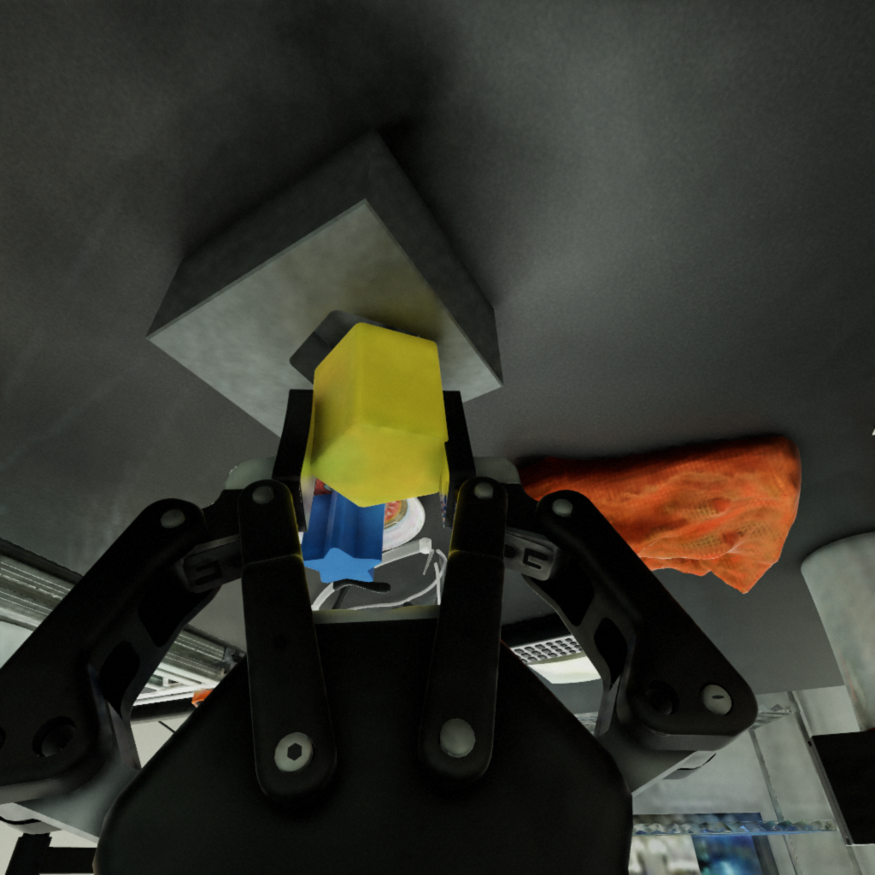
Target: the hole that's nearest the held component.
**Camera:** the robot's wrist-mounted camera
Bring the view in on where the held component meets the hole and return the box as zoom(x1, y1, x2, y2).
zoom(240, 250, 540, 550)
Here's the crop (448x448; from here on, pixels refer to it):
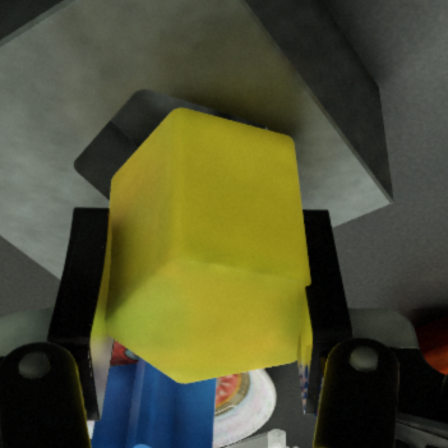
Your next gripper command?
Swing the held component's back end 3° left, pivoting on its leading end. Move the held component 0.0068 m left. Then guide it straight in.
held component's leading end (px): [210, 180]
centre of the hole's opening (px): [179, 170]
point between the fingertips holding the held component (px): [203, 244]
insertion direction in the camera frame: [-0.02, -0.78, 0.63]
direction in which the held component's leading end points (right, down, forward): [-0.08, -0.77, 0.63]
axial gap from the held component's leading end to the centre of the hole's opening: 0.0022 m
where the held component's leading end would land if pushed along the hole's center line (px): [210, 172]
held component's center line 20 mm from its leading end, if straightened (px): [205, 249]
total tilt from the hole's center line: 4°
